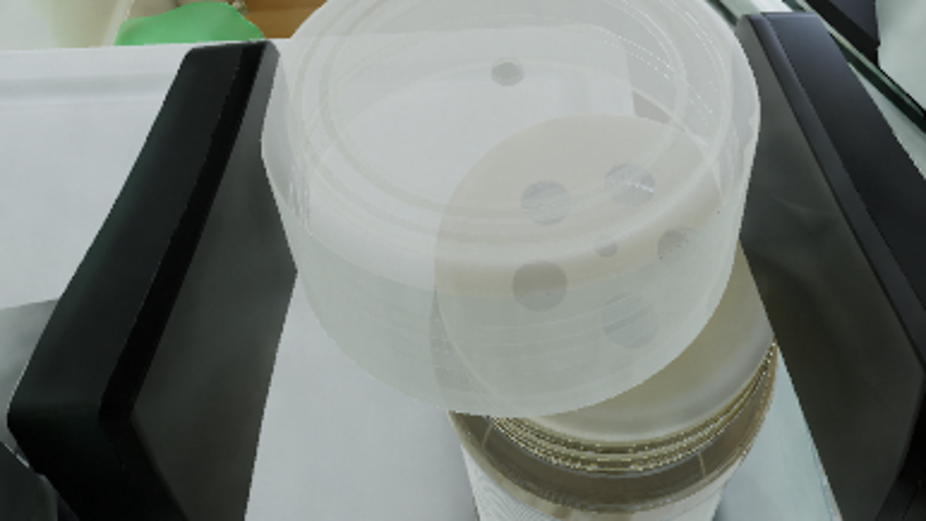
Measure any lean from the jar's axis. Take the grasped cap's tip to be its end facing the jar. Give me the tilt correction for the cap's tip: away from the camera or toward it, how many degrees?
Away from the camera, 6°
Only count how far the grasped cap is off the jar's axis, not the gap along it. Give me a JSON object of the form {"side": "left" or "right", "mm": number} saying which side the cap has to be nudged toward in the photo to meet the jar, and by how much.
{"side": "right", "mm": 10}
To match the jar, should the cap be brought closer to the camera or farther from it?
Farther
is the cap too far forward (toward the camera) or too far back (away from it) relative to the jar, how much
too far forward, 3 mm
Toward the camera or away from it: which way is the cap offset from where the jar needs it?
Toward
